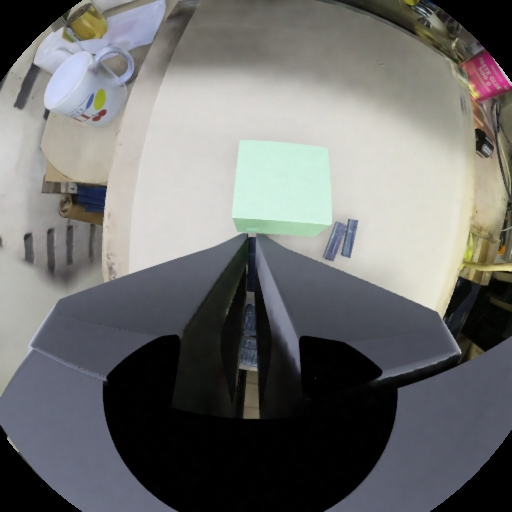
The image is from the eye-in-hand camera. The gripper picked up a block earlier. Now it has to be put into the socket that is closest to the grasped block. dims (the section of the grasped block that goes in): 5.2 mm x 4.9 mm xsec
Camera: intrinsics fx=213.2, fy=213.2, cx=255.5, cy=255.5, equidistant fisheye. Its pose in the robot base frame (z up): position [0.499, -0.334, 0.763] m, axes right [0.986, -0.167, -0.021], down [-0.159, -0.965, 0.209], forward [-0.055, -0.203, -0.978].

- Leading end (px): [252, 238]
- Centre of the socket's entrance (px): [252, 229]
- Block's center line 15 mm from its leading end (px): [253, 272]
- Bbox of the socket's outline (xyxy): [245, 227, 259, 231]
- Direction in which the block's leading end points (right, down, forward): [-0.04, -0.99, 0.12]
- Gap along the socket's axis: 0.3 cm
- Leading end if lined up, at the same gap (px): [252, 236]
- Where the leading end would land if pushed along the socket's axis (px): [252, 231]

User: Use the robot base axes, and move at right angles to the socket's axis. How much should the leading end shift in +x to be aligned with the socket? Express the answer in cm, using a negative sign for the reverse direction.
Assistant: 0.0

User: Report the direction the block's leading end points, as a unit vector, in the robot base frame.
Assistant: [0.11, 0.94, -0.32]

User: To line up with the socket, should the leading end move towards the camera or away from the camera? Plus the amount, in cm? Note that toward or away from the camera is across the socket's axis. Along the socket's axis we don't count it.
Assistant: 0.3 cm towards

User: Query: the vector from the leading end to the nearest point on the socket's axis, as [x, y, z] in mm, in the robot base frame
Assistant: [0.4, 0.8, 2.7]

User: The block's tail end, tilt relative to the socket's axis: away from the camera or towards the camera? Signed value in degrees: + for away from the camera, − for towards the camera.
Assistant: -1

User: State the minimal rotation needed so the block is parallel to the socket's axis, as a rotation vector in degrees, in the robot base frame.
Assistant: [0, -2, -6]

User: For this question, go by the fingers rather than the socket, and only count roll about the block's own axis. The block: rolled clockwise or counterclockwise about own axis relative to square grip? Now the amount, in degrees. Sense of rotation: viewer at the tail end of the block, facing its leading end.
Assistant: Can't tell exactly from this view: somewhere between 34° clockwise and 6° counterclockwise. A closer look or another angle would help.

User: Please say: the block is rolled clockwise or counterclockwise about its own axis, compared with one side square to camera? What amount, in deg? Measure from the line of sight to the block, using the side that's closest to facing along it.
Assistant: Unclear from this view: probably between 27° clockwise and 12° counterclockwise. I'd look again from closer, or from another side.

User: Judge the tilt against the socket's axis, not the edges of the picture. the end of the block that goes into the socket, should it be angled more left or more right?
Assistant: right

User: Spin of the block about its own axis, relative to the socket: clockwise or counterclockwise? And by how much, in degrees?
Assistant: Hard to tell from this view: probably between 17° clockwise and 22° counterclockwise. A closer look or another angle would help.
